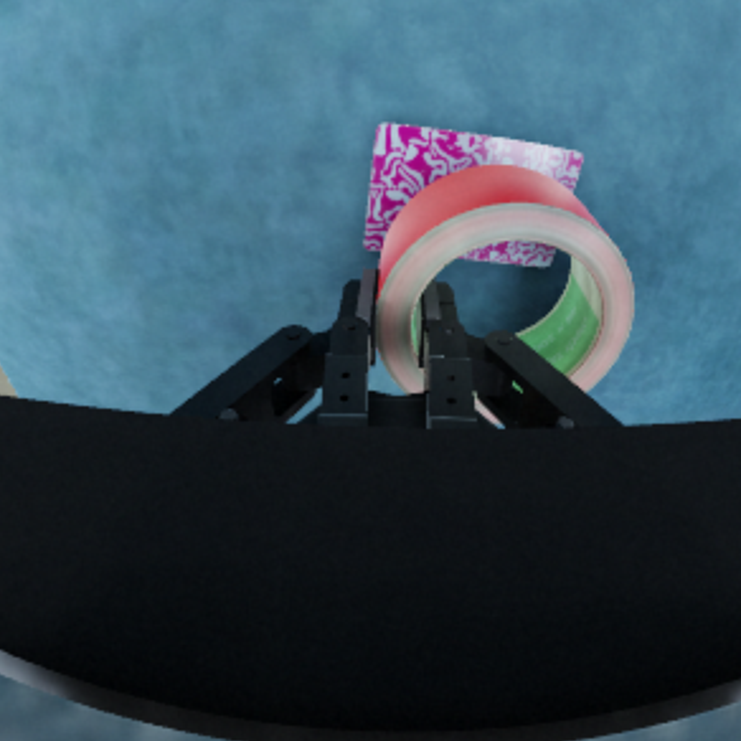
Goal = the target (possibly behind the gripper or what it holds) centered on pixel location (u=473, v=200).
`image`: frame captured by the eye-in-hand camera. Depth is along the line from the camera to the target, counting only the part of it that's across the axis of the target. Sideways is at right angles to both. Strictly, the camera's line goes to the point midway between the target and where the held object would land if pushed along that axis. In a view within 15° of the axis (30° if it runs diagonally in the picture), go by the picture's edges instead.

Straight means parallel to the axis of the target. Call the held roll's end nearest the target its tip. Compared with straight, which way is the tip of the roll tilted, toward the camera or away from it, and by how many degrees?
Away from the camera, 5°
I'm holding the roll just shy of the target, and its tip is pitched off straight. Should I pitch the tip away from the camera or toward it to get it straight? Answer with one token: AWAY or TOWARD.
TOWARD
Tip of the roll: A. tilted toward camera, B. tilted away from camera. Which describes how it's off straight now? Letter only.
B
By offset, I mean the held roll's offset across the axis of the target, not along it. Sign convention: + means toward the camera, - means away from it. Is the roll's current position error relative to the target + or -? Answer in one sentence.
The error is -.
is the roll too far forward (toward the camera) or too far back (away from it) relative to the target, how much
too far back, 33.1 mm
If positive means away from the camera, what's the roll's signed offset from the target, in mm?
+33.1 mm
